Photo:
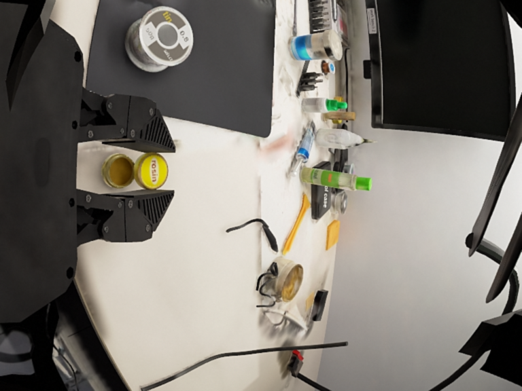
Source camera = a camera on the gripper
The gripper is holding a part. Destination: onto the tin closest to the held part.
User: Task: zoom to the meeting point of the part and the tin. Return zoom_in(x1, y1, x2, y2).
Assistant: zoom_in(70, 120, 180, 230)
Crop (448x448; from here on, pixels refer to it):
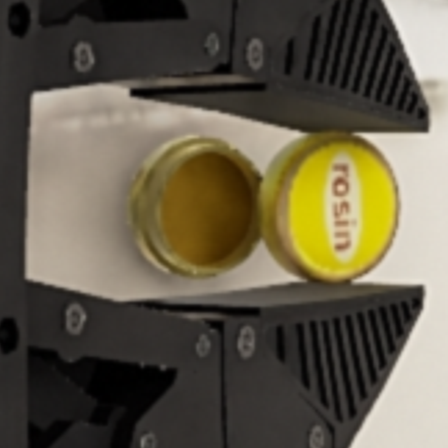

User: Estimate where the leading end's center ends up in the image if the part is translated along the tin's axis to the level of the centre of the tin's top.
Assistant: (278,201)

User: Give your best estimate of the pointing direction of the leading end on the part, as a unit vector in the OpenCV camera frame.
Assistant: [-0.83, -0.07, 0.56]

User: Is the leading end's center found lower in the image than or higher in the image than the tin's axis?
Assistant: Higher

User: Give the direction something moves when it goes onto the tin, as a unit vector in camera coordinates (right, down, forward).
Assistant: [-0.80, -0.14, 0.58]

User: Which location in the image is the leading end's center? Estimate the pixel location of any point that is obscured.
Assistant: (321,207)

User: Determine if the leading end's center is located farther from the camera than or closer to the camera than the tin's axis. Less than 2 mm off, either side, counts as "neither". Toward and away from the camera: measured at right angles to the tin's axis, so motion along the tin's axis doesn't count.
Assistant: Farther

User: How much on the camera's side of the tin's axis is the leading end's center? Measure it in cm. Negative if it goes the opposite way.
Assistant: -1.52

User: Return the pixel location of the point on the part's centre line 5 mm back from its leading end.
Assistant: (334,207)

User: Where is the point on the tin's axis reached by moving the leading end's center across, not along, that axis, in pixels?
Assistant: (252,217)

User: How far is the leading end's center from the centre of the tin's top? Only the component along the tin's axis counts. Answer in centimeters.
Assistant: 1.94 cm
